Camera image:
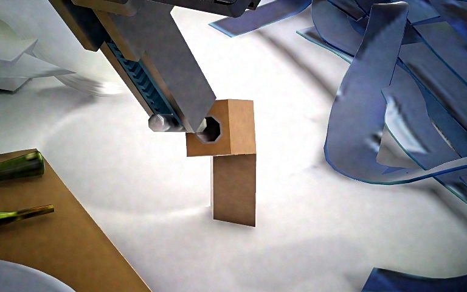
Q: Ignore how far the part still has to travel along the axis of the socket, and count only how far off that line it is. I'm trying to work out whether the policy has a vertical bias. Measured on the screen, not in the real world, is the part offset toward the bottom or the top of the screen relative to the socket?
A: Top

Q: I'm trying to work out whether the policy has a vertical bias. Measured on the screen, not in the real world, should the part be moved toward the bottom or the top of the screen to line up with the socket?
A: Bottom

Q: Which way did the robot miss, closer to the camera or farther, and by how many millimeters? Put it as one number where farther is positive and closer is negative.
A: +2.4 mm

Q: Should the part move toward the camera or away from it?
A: toward

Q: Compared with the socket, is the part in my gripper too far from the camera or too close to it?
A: It's too far from the camera.
